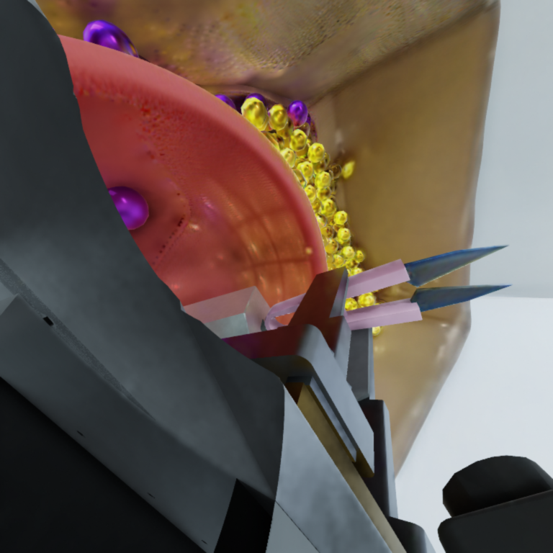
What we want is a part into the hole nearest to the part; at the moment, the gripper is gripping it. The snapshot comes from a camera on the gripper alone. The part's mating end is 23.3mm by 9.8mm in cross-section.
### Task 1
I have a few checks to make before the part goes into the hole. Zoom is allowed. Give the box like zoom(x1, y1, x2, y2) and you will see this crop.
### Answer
zoom(240, 230, 440, 430)
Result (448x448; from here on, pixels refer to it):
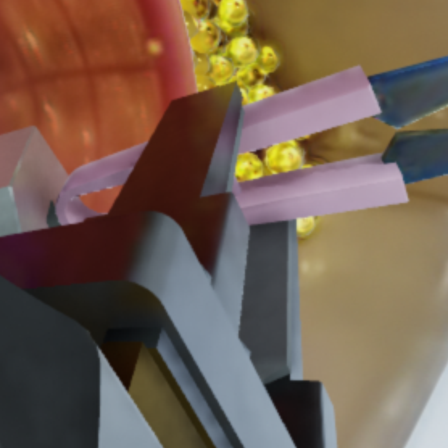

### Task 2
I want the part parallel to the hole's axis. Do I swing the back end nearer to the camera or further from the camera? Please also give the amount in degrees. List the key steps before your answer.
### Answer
If it were straight, the part would be seen about 75° from end-on
It's seen about 58° from end-on
Its back end leans 75 - 58 = 17° nearer to the camera, so its leading end points further from the camera
=> Further, 17°

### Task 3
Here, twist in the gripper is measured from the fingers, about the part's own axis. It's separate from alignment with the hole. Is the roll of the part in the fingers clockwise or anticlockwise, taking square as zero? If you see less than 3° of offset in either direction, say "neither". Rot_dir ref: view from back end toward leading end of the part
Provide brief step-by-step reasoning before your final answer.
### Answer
Across its leading end, its midline runs from (56, 197) to (73, 226)
Square in the fingers, that would run from (56, 197) to (73, 226)
So it's rolled about 0°
=> neither

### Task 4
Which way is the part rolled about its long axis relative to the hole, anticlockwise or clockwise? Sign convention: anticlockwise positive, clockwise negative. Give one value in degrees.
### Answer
1

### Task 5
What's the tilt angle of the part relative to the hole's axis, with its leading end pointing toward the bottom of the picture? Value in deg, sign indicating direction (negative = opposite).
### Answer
-1

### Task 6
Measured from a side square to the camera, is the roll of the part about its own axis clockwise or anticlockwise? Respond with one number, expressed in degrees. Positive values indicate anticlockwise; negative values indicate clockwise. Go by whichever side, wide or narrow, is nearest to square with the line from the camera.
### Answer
32

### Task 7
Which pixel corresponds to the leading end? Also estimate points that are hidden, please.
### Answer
(64, 212)

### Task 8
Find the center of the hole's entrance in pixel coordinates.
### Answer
(63, 245)

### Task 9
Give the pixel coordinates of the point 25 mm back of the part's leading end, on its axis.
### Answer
(148, 191)

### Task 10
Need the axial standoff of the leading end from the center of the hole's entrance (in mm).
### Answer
2.9 mm

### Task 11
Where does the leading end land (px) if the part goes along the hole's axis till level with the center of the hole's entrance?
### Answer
(54, 214)
